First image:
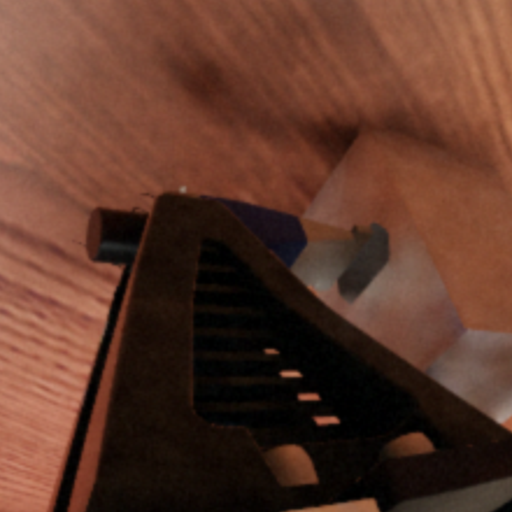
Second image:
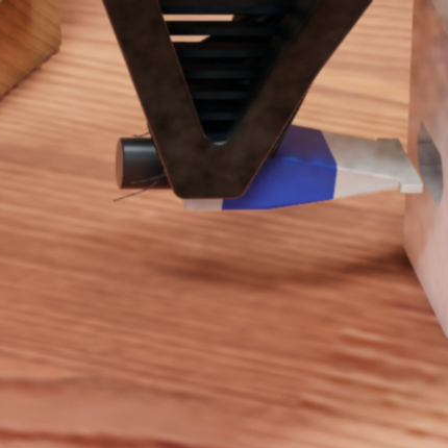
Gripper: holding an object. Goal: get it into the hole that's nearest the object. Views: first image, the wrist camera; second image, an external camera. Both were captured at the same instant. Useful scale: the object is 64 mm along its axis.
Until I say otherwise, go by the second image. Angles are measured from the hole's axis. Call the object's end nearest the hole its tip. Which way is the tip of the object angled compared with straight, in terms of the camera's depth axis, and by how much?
Away from the camera, 3.5°
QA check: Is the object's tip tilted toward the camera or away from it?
The tip is tilted 3.5° away from the camera.
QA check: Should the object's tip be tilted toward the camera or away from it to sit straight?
The tip should be tilted 3.5° toward the camera.
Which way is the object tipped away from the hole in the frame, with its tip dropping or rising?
dropping
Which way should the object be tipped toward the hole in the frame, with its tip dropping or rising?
rising
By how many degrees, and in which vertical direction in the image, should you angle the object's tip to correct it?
4.8° up
